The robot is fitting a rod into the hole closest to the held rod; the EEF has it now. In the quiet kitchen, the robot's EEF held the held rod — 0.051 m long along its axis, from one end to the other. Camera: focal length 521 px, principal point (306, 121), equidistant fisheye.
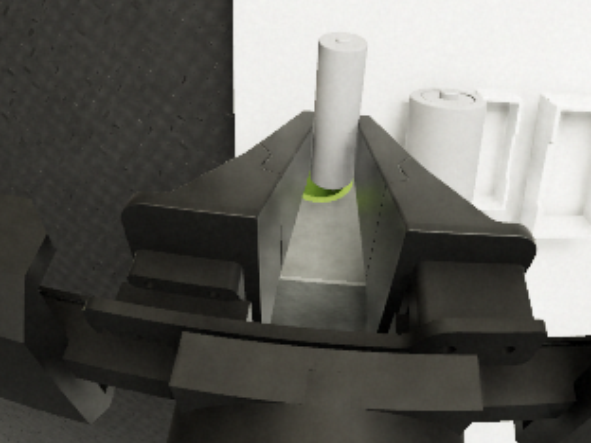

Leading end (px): (331, 177)
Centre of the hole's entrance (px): (319, 178)
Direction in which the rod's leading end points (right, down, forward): [-0.05, 0.85, 0.52]
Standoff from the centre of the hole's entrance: 10.0 mm
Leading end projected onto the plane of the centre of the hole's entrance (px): (329, 198)

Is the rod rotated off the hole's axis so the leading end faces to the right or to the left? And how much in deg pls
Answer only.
Left, 1°

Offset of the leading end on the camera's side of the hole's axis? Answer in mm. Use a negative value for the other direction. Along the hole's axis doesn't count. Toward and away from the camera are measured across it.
+10.1

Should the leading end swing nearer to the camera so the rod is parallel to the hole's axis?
No
